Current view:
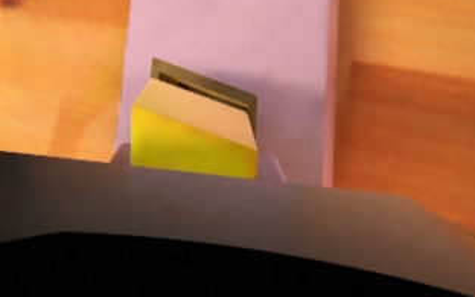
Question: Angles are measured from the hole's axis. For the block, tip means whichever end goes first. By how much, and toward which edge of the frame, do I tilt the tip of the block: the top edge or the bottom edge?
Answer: 16.0° toward the bottom edge
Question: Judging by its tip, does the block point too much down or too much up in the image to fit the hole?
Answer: up
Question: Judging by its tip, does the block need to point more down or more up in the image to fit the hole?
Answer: down
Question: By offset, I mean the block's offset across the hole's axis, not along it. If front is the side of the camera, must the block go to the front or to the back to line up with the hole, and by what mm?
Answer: To the back, 4 mm.
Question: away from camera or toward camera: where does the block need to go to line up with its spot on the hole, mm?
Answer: away from camera, 4 mm
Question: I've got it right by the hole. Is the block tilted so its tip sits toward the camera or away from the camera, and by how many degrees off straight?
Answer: Tip away from the camera, 19.0°
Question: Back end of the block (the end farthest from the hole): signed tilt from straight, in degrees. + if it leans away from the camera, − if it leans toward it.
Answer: -19.0°
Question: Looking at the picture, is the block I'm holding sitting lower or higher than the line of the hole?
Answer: lower
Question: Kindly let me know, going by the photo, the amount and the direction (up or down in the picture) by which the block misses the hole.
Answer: Down, 2 mm
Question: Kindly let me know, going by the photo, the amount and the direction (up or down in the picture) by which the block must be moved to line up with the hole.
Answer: Up, 2 mm
